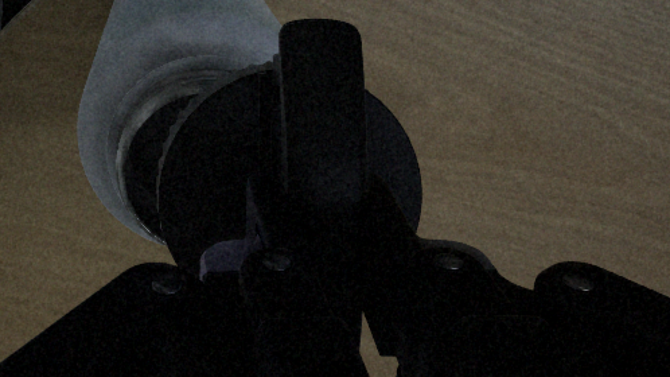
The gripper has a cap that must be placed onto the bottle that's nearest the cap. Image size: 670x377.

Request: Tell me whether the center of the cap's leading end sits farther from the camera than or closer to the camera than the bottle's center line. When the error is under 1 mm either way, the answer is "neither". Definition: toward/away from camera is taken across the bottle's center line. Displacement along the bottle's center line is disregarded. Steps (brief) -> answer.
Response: Leading end at (279, 182), bottle at (208, 175)
Gap along the axis ≈ 23.8 mm
Pushed straight on, it lands at (268, 151)
Its miss has a component of 8.8 px closer to the camera
Scale that way ≈ 2.97 px/mm
Offset = 8.8 / 2.97 = 3.0 mm
=> Closer
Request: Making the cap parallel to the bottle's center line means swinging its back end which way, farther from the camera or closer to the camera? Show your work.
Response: If it were straight, the cap would be seen about 25° from end-on
It's seen about 15° from end-on
Its back end leans 25 - 15 = 10° closer to the camera, so its leading end points farther from the camera
=> Farther
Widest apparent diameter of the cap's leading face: 244 px
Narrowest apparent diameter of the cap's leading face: 237 px
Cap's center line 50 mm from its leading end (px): (313, 232)
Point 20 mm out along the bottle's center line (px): (212, 202)
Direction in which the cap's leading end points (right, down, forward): [-0.03, -0.11, 0.99]
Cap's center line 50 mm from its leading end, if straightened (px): (311, 271)
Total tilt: 11°
